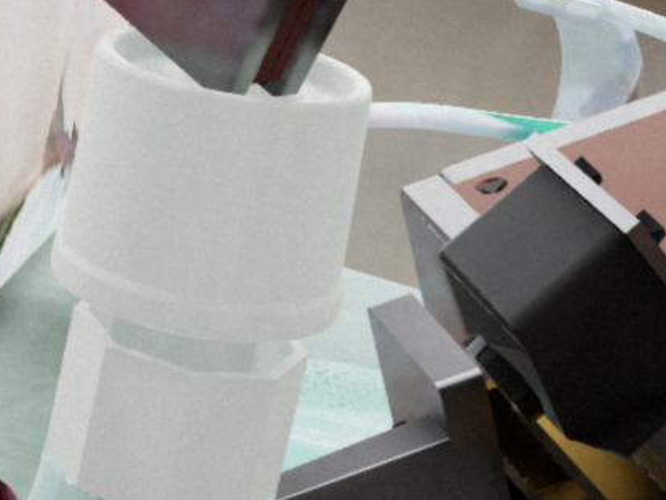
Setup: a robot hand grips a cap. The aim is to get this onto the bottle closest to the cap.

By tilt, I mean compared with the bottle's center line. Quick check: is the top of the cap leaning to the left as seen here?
Yes.
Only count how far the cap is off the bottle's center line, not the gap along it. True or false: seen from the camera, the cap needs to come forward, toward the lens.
False
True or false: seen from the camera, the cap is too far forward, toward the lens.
True
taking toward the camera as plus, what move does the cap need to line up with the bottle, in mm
-3.9 mm
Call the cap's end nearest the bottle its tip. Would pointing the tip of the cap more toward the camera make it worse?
Yes
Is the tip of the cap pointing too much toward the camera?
Yes
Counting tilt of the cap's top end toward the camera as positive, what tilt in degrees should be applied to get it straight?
3°
